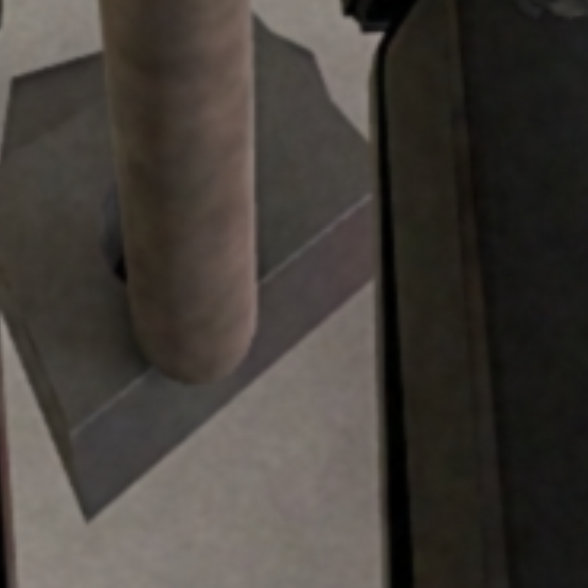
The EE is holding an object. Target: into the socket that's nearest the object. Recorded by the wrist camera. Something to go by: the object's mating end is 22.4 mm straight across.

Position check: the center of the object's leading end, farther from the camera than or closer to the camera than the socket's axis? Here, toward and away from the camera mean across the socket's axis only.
closer
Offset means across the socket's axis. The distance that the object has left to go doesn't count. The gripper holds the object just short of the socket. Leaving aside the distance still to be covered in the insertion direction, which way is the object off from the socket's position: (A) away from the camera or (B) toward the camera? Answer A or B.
B
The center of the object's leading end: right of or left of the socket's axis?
right
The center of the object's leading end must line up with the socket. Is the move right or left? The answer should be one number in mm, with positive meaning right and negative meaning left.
-4.3
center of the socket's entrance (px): (161, 222)
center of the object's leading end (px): (193, 307)
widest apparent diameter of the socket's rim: 137 px
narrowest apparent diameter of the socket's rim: 125 px
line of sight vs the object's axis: 27°
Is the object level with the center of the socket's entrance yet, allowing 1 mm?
yes
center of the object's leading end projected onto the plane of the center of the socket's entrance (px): (193, 309)
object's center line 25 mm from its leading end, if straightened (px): (184, 216)
